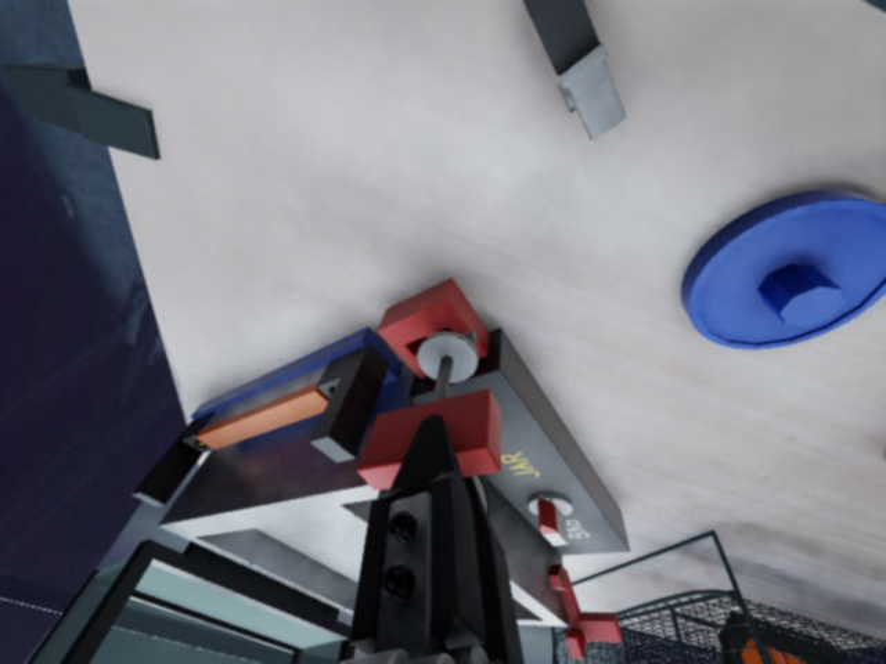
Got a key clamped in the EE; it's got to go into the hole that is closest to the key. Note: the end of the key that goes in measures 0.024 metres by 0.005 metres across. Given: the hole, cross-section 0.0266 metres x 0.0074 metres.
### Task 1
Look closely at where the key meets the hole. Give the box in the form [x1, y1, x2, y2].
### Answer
[340, 250, 540, 450]
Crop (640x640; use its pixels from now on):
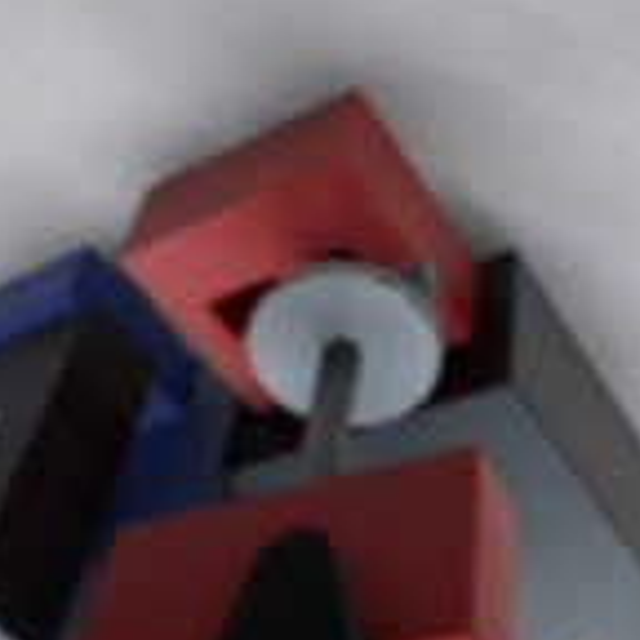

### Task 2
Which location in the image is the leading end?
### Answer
(355, 287)

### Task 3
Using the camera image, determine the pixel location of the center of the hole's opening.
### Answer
(289, 294)

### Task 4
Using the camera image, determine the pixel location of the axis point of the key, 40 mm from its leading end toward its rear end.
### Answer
(314, 493)

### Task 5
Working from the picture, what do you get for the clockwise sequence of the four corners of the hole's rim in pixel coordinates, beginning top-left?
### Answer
(206, 305), (349, 246), (376, 282), (234, 337)

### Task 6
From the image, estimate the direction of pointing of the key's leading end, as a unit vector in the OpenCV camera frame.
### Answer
[0.14, -0.56, 0.82]

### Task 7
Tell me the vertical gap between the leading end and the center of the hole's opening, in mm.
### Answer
8.3 mm

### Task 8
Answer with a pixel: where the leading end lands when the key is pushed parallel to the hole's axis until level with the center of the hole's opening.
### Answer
(362, 250)

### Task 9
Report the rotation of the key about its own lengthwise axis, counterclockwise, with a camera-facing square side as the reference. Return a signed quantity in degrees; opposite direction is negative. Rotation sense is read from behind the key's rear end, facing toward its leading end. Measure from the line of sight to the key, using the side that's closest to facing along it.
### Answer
33

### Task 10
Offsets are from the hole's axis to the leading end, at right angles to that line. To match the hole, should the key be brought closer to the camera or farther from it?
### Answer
Farther

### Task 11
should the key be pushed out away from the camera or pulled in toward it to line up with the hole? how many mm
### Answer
pushed out away from the camera, 11.9 mm

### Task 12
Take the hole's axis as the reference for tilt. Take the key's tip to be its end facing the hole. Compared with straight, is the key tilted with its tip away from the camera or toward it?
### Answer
It's tilted with its tip away from the camera.
